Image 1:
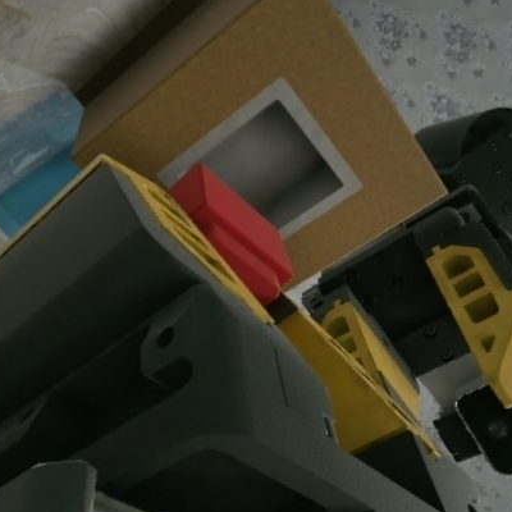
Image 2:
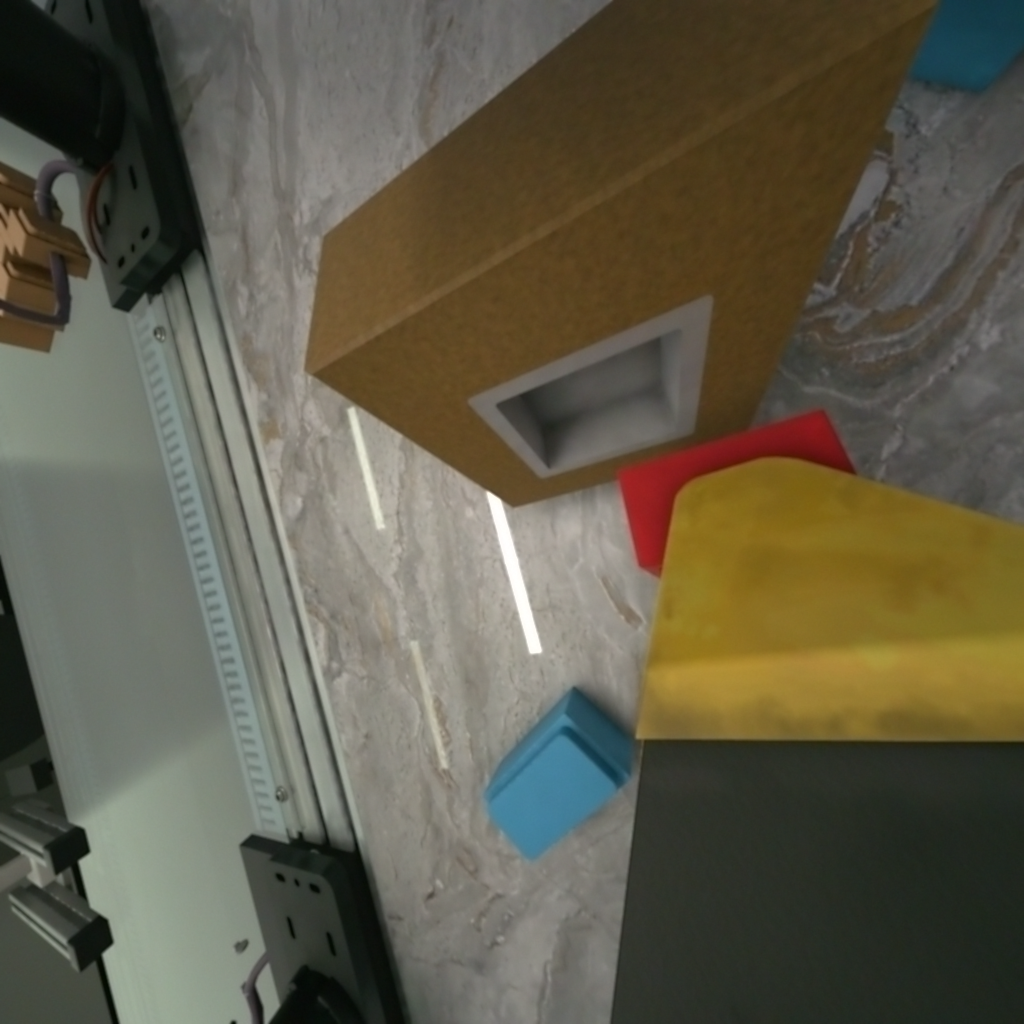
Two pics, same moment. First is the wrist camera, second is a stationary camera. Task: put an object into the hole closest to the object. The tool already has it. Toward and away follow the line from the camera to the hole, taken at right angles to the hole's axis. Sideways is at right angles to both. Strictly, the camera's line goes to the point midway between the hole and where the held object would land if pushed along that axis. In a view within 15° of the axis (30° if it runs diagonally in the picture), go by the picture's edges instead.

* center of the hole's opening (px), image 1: (262, 180)
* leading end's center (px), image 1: (198, 235)
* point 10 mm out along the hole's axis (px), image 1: (267, 199)
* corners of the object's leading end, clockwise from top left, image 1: (114, 238), (199, 160), (280, 232), (198, 297)
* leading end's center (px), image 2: (707, 474)
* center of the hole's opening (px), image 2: (596, 419)
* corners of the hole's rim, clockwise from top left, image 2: (493, 404), (682, 326), (677, 431), (549, 469)
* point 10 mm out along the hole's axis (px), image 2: (605, 456)
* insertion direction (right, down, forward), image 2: [-0.11, -0.93, 0.34]
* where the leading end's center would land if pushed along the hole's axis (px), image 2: (683, 408)
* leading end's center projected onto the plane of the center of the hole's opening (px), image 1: (195, 201)

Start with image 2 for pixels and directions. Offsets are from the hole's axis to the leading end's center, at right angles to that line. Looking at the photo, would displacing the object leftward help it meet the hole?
Yes

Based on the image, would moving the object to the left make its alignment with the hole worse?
No

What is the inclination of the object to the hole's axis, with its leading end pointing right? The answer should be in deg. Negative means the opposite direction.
+1

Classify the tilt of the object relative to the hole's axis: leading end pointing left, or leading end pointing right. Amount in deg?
right, 1°

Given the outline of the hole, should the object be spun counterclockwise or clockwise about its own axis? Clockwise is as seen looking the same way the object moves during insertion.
clockwise

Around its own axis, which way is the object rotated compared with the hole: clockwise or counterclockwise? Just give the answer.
counterclockwise

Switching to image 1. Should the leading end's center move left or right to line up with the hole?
right

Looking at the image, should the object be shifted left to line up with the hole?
No
